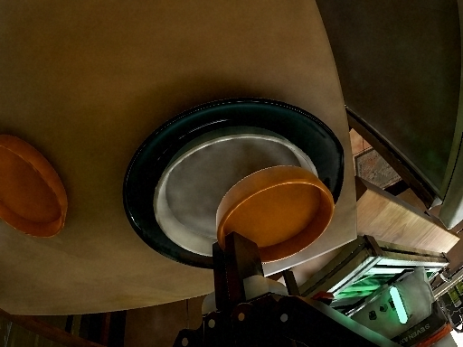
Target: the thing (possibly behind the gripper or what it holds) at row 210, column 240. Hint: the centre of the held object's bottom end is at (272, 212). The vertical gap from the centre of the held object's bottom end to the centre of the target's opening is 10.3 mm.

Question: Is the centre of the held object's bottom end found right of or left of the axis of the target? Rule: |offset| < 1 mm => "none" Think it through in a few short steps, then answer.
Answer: Leading end at (272, 212), target at (240, 210)
Gap along the axis ≈ 10.3 mm
Pushed straight in, it lands at (267, 198)
Its miss has a component of 29.6 px right
Scale that way ≈ 1.82 px/mm
Offset = 29.6 / 1.82 = 16.3 mm
So: right
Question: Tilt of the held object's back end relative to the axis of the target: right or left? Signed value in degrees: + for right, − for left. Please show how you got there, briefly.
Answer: Leading end at (272, 212)
10 mm back along its center line: (278, 226)
If it were straight, that would be at (277, 227)
The difference has a component of 1.2 px right
At about 2.05 px/mm, that's 1.2 / 2.05 = 0.6 mm
Its back end leans asin(0.6 / 10) = 3° that way, so its leading end points left
So: +3
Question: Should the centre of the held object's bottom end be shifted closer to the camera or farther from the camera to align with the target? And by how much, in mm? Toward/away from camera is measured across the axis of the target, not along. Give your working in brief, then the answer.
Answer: Leading end at (272, 212), target at (240, 210)
Gap along the axis ≈ 10.3 mm
Pushed straight in, it lands at (267, 198)
Its miss has a component of 4.0 px closer to the camera
Scale that way ≈ 1.24 px/mm
Offset = 4.0 / 1.24 = 3.2 mm
So: 3.2 mm farther
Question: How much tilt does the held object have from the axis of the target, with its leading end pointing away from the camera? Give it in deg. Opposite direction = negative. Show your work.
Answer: Leading end at (272, 212)
10 mm back along its center line: (278, 226)
If it were straight, that would be at (277, 227)
The difference has a component of 0.2 px closer to the camera
At about 1.21 px/mm, that's 0.2 / 1.21 = 0.2 mm
Its back end leans asin(0.2 / 10) = 1° that way, so its leading end points farther from the camera
So: +1
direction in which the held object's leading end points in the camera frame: [-0.17, -0.57, 0.80]
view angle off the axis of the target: 47°
